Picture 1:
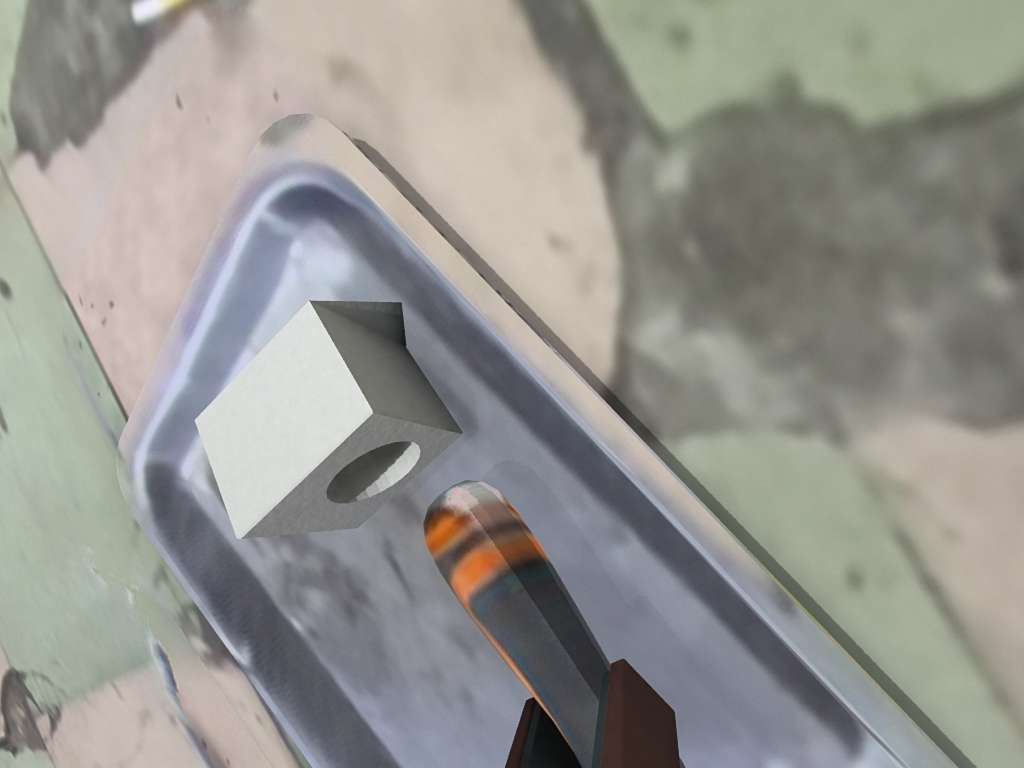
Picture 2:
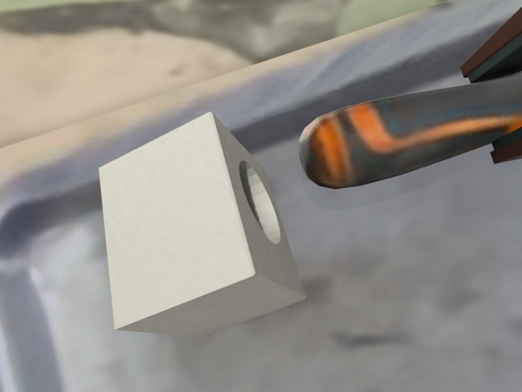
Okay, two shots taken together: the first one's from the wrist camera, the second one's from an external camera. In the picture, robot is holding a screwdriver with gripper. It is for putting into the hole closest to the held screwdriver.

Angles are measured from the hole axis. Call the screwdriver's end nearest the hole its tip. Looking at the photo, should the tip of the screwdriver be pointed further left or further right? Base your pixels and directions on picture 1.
It should be pointed further right.

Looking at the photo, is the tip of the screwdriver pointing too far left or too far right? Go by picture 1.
It's pointing too far left.

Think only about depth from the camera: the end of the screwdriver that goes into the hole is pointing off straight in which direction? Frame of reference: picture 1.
Toward the camera

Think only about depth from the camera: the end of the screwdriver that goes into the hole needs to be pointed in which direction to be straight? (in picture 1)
Away from the camera

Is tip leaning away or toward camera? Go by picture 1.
toward

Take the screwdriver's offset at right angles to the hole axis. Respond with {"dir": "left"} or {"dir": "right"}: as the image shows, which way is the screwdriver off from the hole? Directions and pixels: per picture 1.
{"dir": "right"}
